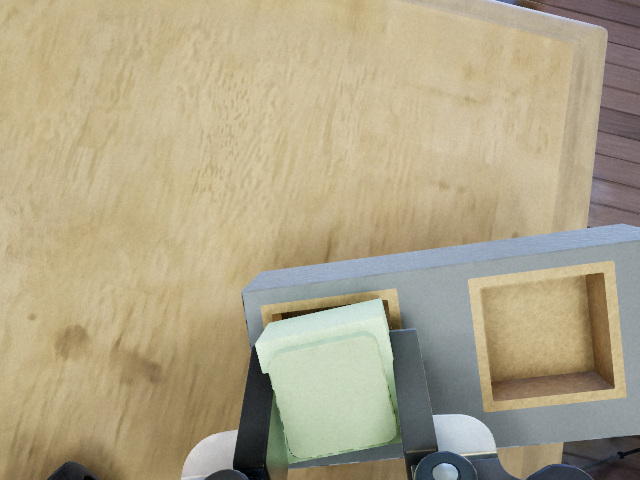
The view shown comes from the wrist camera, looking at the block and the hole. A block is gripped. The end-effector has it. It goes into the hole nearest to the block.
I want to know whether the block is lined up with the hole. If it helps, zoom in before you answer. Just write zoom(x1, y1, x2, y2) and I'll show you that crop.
zoom(190, 210, 460, 480)
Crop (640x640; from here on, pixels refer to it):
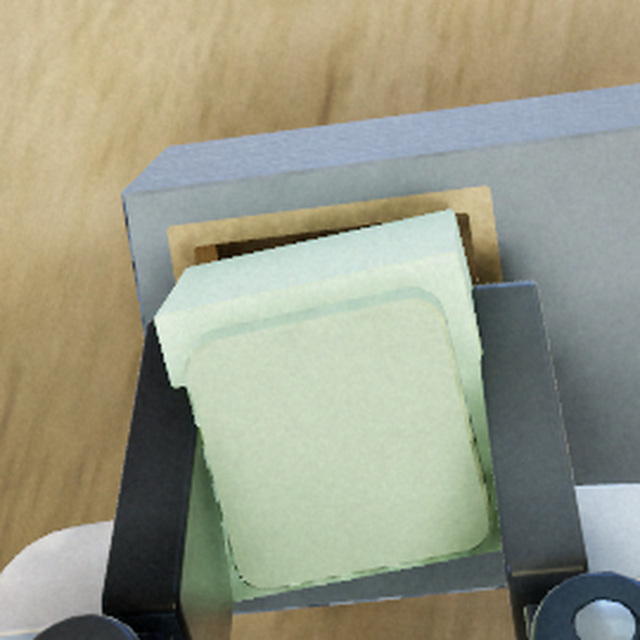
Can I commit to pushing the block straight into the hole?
No. Roll the block 5.4° clockwise, as seen from its tail end. Then slide it straight in.
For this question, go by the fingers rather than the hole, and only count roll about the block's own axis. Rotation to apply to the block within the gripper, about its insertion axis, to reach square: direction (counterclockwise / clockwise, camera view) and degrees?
clockwise, 6.1°
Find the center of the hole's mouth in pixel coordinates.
(349, 362)
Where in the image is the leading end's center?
(350, 368)
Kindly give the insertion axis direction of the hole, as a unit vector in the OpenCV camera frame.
[0.08, -0.13, 0.99]
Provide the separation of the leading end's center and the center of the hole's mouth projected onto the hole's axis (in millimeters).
2.8 mm
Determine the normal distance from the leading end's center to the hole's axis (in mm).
0.3 mm
